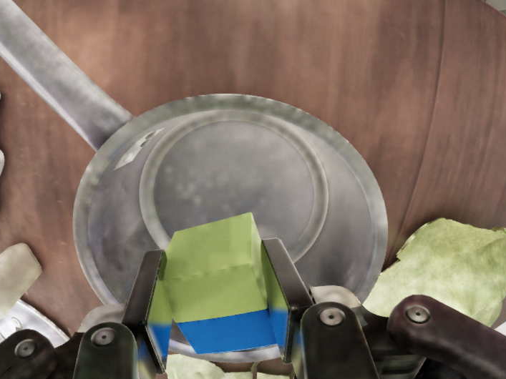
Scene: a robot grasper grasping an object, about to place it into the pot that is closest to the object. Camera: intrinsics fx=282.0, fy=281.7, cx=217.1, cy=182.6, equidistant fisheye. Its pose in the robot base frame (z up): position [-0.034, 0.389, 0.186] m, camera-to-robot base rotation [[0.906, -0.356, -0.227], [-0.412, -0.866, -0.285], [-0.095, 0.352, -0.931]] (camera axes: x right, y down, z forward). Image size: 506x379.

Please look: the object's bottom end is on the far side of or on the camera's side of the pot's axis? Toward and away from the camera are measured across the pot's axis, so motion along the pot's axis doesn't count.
camera's side
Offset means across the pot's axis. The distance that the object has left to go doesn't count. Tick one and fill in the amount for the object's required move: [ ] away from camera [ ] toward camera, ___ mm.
Away from camera, 10 mm
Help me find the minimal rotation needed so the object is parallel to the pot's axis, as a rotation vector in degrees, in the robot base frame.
[1, 1, 0]
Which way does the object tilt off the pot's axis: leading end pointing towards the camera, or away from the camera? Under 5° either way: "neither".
neither
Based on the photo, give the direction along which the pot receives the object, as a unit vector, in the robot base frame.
[0.00, 0.00, -1.00]
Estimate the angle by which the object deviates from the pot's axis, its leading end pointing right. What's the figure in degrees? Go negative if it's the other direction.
1.0
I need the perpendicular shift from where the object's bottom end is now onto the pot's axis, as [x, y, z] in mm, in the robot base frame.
[-5.9, -8.8, 0.0]
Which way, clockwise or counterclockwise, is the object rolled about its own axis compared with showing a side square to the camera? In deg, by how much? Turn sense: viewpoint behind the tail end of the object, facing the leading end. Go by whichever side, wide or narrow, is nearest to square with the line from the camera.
24.7° counterclockwise
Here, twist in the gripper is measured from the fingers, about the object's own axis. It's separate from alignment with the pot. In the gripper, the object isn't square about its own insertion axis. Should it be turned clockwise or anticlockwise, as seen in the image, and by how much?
clockwise, 14.6°
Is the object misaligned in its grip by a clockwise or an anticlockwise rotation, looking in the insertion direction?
Anticlockwise
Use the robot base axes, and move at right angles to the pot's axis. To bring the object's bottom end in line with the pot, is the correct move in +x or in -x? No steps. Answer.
-x
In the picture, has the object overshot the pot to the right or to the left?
It has overshot to the right.
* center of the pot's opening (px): x=225, y=271
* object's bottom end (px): x=228, y=262
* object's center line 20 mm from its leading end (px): x=223, y=295
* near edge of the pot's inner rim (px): x=241, y=105
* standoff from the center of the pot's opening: 7 mm
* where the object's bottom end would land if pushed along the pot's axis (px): x=229, y=253
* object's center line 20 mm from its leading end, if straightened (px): x=224, y=295
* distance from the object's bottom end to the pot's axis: 11 mm
